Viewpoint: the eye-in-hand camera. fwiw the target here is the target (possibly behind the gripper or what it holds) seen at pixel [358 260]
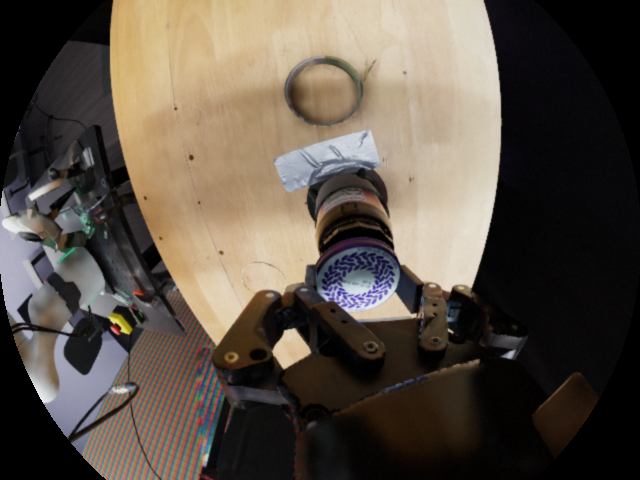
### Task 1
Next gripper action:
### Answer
Swing the held piece's tail end 4° left, pivoting on its leading end. Shift the held piece 3 mm right and 6 mm to the near side. Then push it straight on.
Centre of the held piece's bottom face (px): (357, 275)
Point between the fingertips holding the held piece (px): (355, 272)
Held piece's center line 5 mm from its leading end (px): (358, 279)
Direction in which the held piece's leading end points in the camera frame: [-0.02, -0.49, 0.87]
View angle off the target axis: 36°
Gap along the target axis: 11 mm
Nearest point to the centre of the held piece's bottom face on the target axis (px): (359, 268)
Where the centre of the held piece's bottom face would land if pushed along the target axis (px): (355, 266)
